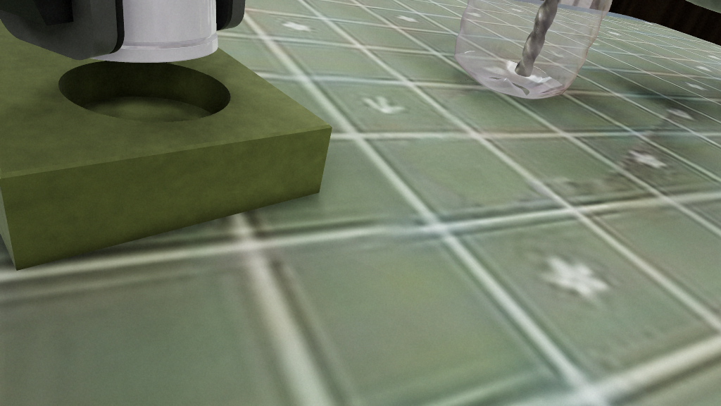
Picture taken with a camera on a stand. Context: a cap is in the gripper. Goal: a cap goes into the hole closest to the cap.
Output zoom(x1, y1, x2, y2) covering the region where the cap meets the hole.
zoom(0, 0, 350, 350)
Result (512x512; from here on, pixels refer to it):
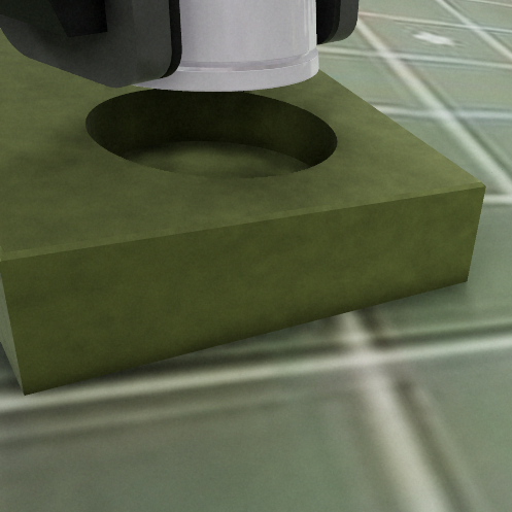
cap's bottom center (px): [206, 64]
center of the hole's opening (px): [219, 127]
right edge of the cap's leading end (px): [318, 67]
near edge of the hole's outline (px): [220, 177]
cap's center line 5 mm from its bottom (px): [202, 28]
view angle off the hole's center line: 68°
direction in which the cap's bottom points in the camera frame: [-0.10, 0.87, 0.48]
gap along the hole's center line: 9.8 mm
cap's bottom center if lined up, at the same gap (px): [218, 64]
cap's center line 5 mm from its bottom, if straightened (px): [206, 29]
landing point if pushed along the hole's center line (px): [207, 128]

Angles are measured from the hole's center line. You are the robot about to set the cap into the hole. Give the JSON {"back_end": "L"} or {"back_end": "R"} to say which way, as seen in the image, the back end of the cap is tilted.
{"back_end": "L"}

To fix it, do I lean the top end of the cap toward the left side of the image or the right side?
Right side

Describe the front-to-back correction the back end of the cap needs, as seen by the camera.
Leaning toward the camera

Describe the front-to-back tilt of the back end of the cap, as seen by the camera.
Leaning away from the camera
